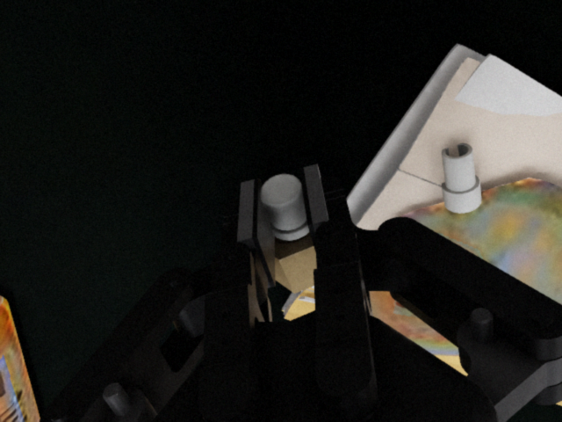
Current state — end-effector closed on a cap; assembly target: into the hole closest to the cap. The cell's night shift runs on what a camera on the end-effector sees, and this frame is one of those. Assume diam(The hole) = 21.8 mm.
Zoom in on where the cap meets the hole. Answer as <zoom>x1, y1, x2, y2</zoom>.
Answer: <zoom>230, 180, 340, 290</zoom>
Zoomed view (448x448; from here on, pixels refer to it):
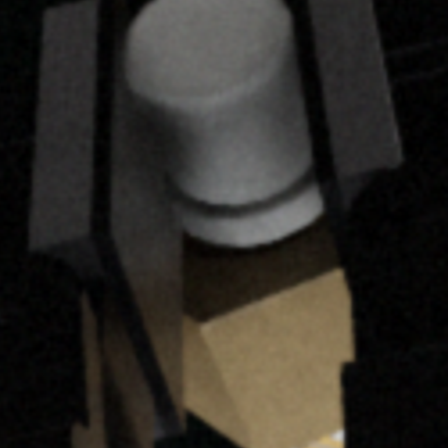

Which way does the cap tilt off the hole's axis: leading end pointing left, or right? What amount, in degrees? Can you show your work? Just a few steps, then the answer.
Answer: Leading end at (253, 165)
10 mm back along its center line: (229, 100)
If it were straight, that would be at (228, 101)
The difference has a component of 1.3 px right
At about 11.25 px/mm, that's 1.3 / 11.25 = 0.1 mm
Its tail end leans asin(0.1 / 10) = 1° that way, so its leading end points left
Answer: Left, 1°

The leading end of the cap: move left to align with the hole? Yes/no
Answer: Yes

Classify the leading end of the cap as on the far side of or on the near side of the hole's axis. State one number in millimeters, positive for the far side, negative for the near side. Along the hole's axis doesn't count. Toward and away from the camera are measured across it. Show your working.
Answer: Leading end at (253, 165), hole at (242, 160)
Gap along the axis ≈ 2.9 mm
Pushed straight in, it lands at (260, 183)
Its miss has a component of 28.4 px to the near side
Scale that way ≈ 8.44 px/mm
Offset = 28.4 / 8.44 = 3.4 mm
Answer: -3.4

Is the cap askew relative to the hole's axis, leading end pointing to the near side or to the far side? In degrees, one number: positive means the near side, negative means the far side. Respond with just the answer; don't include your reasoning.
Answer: 1

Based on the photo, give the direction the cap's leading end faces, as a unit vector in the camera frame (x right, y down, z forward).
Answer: [0.24, 0.60, 0.77]
